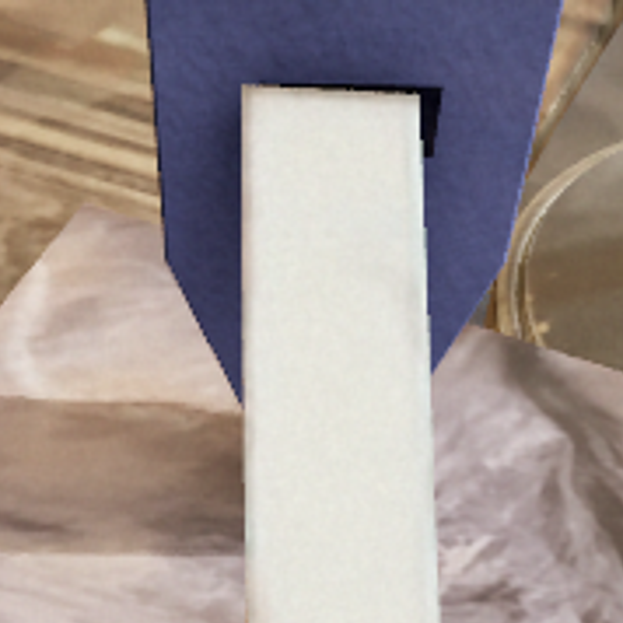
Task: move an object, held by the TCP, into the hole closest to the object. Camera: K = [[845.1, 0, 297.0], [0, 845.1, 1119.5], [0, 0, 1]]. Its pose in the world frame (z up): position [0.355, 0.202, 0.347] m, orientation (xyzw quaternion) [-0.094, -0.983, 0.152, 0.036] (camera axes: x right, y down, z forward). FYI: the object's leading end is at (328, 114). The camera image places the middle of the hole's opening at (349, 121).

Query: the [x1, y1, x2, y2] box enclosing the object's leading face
[241, 84, 418, 142]
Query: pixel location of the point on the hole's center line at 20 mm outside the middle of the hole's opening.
(362, 196)
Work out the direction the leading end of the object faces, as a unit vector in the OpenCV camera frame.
[-0.02, -0.99, 0.12]
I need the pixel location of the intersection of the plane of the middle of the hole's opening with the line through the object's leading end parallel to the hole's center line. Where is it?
(324, 88)
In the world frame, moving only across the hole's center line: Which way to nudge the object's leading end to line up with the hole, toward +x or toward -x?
-x
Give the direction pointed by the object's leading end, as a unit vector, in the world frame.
[-0.17, -0.97, 0.19]
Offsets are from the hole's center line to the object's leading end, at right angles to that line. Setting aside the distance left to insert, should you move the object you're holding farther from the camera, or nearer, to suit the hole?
Farther
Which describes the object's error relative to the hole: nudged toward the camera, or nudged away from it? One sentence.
It's nudged toward the camera.
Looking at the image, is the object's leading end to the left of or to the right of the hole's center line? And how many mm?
3 mm left
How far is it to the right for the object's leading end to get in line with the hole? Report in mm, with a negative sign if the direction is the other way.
3
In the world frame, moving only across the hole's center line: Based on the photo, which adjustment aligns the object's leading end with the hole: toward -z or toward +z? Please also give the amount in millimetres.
4 mm -z
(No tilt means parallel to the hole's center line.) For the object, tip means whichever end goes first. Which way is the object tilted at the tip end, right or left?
Right
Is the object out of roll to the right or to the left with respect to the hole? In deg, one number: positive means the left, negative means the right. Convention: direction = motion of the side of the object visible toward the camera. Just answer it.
1
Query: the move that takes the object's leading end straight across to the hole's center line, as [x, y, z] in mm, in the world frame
[-4.4, 0.5, -3.7]
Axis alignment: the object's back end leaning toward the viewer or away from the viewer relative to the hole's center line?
Away
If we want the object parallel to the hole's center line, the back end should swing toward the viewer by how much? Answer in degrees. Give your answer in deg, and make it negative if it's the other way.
9
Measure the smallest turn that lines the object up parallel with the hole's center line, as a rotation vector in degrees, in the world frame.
[11, -1, 4]
